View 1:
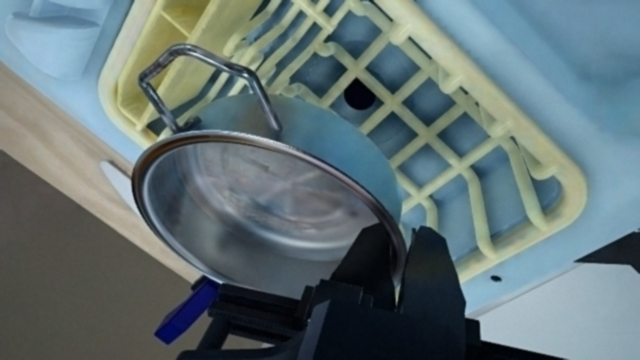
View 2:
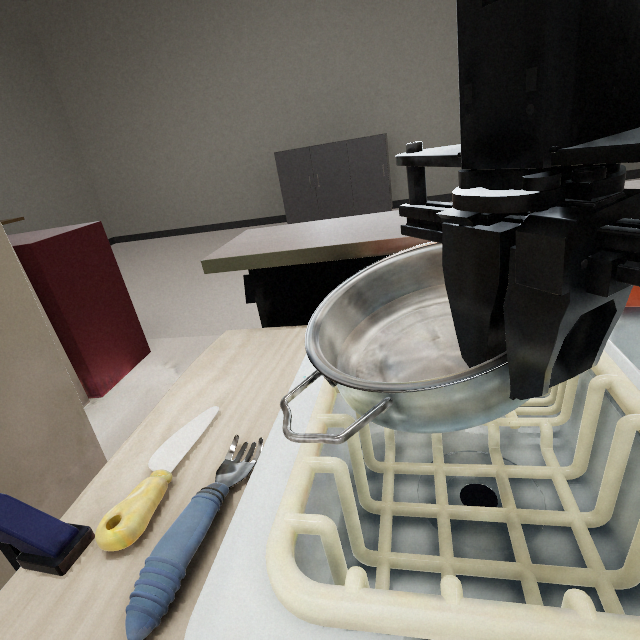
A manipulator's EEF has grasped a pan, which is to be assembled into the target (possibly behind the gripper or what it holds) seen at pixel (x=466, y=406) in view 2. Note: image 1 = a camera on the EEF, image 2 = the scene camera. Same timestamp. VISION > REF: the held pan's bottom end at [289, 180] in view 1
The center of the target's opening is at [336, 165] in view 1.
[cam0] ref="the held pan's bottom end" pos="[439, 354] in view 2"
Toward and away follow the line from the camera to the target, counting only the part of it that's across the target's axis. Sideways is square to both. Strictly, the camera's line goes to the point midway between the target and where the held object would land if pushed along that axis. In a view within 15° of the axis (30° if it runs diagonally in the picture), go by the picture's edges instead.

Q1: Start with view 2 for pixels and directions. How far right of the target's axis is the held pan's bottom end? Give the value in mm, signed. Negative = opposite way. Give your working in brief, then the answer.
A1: Leading end at [439, 354], target at [466, 406]
Gap along the axis ≈ 18.0 mm
Pushed straight in, it lands at [441, 389]
Its miss has a component of 24.4 px left
Scale that way ≈ 2.45 px/mm
Offset = 24.4 / 2.45 = 10.0 mm
Answer: -10.0

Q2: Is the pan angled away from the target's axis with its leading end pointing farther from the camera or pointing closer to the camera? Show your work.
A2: Leading end at [439, 354]
20 mm back along its center line: [428, 317]
If it were straight, that would be at [438, 312]
The difference has a component of 3.5 px closer to the camera
At about 1.05 px/mm, that's 3.5 / 1.05 = 3.3 mm
Its back end leans asin(3.3 / 20) = 9° that way, so its leading end points farther from the camera
Answer: Farther

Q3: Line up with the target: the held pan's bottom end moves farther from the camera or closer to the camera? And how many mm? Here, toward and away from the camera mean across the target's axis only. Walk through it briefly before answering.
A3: View 2: leading end at [439, 354], target at [466, 406]
View 1: leading end at [289, 180], target at [336, 165]
Let g be the gap along the axis, d the offset away from view 2's camera, and s the offset to the right in view 2
s ≈ -9.9 mm
In view 2 it looks 21.2 mm out along the axis: 0.79 g + 0.61 d + 0.02 s = 21.2
In view 1 it looks -14.7 mm across the axis (right is positive): -0.91 d + 0.42 s = -14.7
Solving: g = 18.1 mm, d = 11.6 mm
Answer: Closer, 11.6 mm

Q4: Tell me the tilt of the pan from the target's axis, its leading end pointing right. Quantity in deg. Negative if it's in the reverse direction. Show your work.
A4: Leading end at [439, 354]
20 mm back along its center line: [428, 317]
If it were straight, that would be at [438, 312]
The difference has a component of 9.9 px left
At about 2.56 px/mm, that's 9.9 / 2.56 = 3.9 mm
Its back end leans asin(3.9 / 20) = 11° that way, so its leading end points right
Answer: 11

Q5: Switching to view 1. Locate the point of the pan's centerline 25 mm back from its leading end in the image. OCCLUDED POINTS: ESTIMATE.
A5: [269, 230]

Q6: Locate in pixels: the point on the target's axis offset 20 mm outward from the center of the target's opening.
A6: [325, 190]

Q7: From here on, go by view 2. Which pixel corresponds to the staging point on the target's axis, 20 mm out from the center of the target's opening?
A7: [465, 365]

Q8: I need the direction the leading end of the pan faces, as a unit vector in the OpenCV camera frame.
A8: [0.38, 0.79, 0.48]

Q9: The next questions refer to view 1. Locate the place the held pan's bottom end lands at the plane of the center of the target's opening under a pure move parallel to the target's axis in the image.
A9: [302, 159]

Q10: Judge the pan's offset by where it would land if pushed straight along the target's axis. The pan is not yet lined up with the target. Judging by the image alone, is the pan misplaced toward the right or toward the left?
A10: Toward the left

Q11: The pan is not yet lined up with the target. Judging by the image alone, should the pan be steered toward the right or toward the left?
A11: Toward the right
